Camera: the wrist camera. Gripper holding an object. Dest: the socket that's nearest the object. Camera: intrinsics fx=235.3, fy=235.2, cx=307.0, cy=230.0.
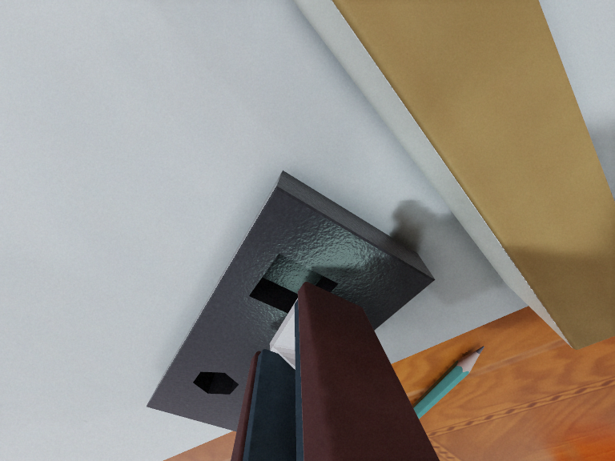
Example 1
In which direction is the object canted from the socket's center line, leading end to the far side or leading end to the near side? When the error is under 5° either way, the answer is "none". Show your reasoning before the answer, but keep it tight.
Leading end at [312, 327]
10 mm back along its center line: [320, 354]
If it were straight, that would be at [312, 355]
The difference has a component of 0.9 px to the near side
At about 2.03 px/mm, that's 0.9 / 2.03 = 0.4 mm
Its tail end leans asin(0.4 / 10) = 2° that way, so its leading end points to the far side
Answer: none
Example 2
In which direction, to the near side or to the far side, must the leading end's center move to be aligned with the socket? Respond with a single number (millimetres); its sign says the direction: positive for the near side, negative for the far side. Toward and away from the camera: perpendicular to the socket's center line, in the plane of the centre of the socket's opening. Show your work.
Leading end at [312, 327], socket at [292, 290]
Gap along the axis ≈ 7.1 mm
Pushed straight in, it lands at [312, 310]
Its miss has a component of 19.4 px to the far side
Scale that way ≈ 2.05 px/mm
Offset = 19.4 / 2.05 = 9.5 mm
Answer: 9.5
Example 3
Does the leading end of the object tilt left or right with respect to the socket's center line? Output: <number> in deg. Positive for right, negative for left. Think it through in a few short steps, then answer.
Leading end at [312, 327]
10 mm back along its center line: [320, 354]
If it were straight, that would be at [312, 355]
The difference has a component of 8.0 px right
At about 3.34 px/mm, that's 8.0 / 3.34 = 2.4 mm
Its tail end leans asin(2.4 / 10) = 14° that way, so its leading end points left
Answer: -14
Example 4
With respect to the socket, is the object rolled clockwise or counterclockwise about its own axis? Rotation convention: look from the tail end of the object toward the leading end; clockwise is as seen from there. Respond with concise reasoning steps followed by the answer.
Across its leading end, its midline runs from [283, 321] to [339, 332]
Matched to the socket, that would run from [284, 319] to [338, 333]
So it's rolled about 4° counterclockwise
Answer: Counterclockwise
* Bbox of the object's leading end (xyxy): [269, 296, 354, 351]
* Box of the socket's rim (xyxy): [248, 253, 338, 320]
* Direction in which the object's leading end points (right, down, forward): [-0.22, -0.45, 0.86]
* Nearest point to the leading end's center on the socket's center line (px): [291, 306]
